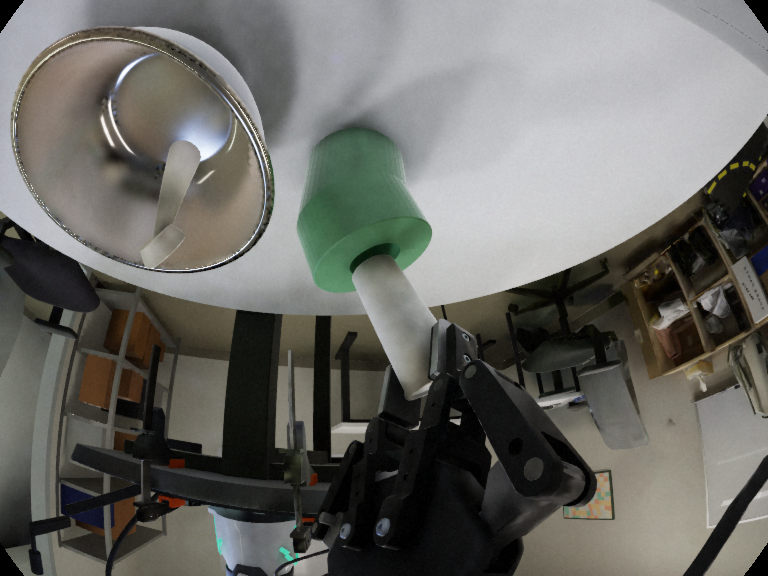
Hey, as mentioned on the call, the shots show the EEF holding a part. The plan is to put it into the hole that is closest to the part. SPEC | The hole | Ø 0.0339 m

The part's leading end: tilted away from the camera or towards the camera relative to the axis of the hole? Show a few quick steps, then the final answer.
If it were straight, the part would be seen about 66° from end-on
It's seen about 58° from end-on
Its tail end leans 66 - 58 = 8° towards the camera, so its leading end points away from the camera
So: Away
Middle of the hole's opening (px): [375, 259]
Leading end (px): [373, 270]
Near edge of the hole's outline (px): [369, 248]
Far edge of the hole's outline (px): [379, 269]
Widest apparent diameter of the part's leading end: 47 px
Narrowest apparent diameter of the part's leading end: 25 px
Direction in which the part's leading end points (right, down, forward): [-0.44, -0.77, 0.47]
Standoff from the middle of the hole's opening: 6.2 mm
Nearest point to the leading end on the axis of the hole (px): [379, 268]
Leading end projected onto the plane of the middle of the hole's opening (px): [369, 262]
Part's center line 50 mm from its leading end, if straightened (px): [408, 344]
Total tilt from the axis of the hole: 9°
